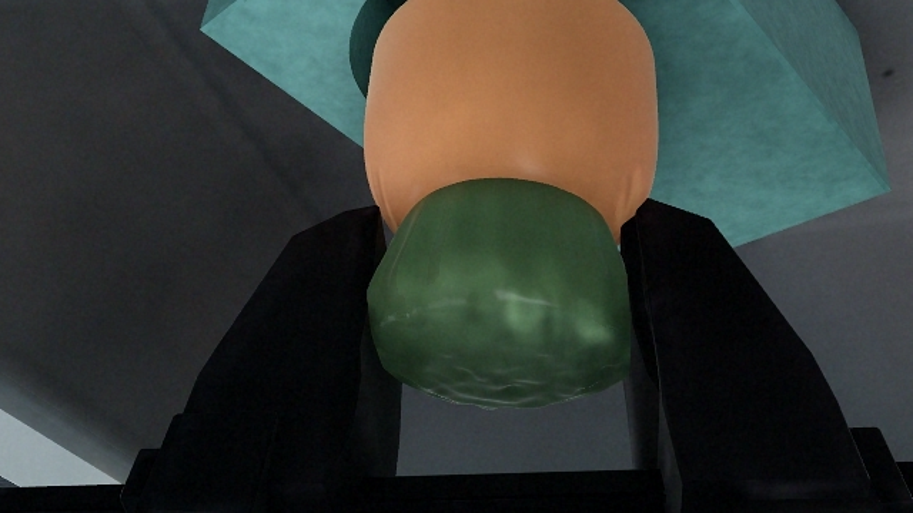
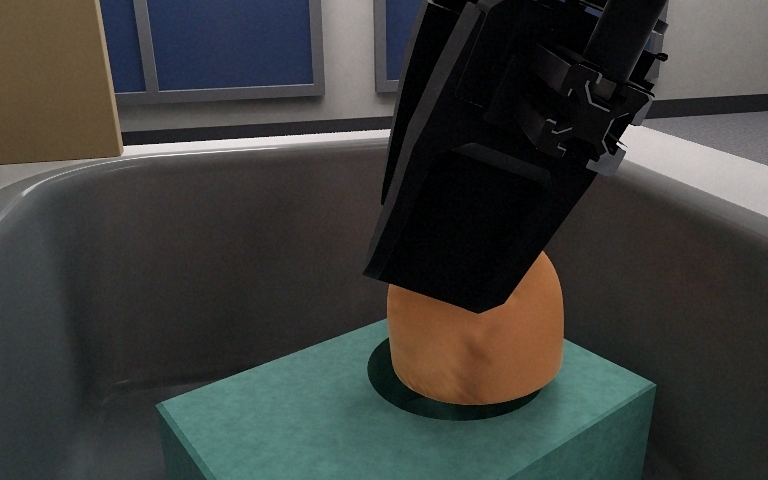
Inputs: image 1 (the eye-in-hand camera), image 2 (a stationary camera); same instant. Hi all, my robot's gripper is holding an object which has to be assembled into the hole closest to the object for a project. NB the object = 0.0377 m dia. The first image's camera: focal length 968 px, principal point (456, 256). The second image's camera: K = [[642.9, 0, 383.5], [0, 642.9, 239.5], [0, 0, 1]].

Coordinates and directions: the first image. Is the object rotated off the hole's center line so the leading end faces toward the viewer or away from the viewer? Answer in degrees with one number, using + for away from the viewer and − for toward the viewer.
-4

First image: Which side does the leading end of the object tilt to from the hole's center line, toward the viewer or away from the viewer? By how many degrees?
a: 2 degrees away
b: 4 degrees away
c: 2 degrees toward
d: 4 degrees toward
d

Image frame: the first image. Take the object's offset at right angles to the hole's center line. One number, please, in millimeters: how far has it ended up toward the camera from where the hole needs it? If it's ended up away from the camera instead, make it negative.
+4.3 mm
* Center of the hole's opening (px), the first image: (493, 66)
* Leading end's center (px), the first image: (513, 70)
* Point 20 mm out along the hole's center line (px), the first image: (484, 178)
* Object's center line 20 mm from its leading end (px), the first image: (507, 195)
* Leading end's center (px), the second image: (474, 355)
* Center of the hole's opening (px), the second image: (454, 365)
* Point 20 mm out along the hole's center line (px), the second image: (456, 286)
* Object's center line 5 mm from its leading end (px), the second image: (473, 335)
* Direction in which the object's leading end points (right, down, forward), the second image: [0.09, 0.93, 0.37]
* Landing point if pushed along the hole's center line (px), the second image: (473, 373)
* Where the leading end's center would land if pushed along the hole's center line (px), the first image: (515, 45)

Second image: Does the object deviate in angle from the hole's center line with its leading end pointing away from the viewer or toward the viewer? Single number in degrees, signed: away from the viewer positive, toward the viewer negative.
1

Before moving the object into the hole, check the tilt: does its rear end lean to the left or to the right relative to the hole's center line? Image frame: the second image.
Left

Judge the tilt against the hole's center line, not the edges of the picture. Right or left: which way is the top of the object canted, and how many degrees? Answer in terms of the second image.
Left, 4 degrees
